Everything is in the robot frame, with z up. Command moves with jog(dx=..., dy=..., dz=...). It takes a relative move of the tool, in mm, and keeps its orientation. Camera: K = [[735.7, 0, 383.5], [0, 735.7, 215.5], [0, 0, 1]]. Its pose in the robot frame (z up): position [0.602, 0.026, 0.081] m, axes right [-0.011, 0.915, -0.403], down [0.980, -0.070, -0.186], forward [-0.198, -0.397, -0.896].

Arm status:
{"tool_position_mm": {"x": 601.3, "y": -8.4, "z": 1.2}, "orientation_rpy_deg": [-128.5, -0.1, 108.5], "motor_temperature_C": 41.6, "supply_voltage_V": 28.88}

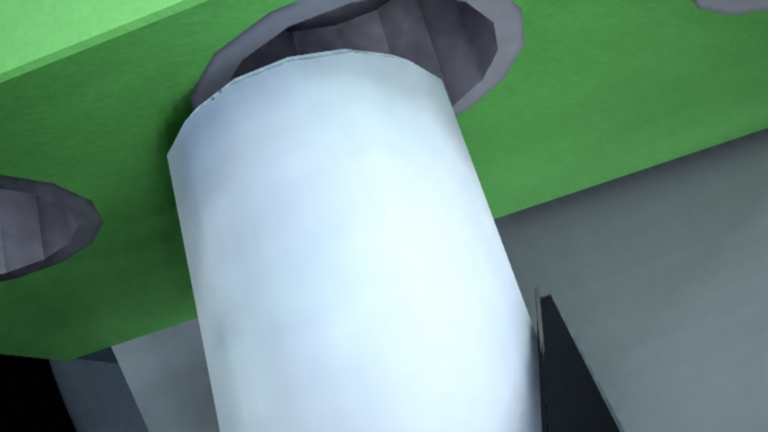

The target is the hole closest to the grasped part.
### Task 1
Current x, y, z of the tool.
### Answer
{"x": 601.3, "y": -8.4, "z": 1.2}
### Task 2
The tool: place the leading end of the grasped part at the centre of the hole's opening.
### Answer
jog(dx=-6.2, dy=5.6, dz=-3.5)
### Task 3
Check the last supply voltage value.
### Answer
28.88 V
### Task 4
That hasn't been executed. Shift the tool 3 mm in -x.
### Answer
jog(dx=-3.0, dy=0.0, dz=0.0)
